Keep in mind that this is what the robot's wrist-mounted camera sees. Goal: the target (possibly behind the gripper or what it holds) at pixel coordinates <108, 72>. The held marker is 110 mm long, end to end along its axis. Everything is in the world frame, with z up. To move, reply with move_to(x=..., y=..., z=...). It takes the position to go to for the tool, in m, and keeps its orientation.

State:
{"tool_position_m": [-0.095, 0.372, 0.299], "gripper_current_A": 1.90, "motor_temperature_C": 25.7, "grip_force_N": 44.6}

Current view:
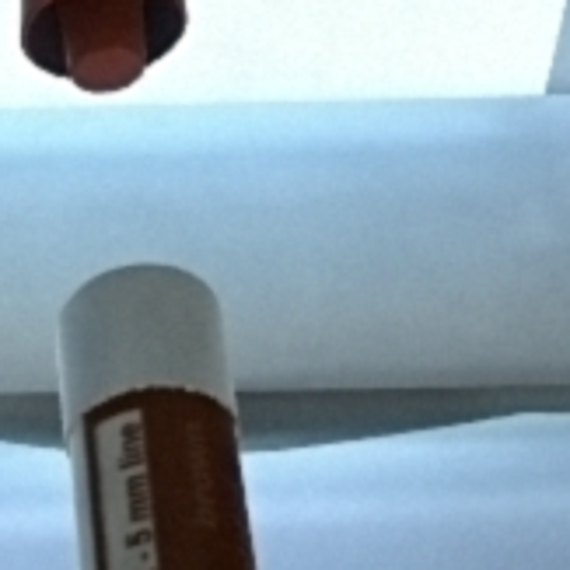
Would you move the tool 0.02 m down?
move_to(x=-0.095, y=0.372, z=0.279)
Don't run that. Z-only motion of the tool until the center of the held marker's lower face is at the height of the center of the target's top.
move_to(x=-0.095, y=0.372, z=0.270)
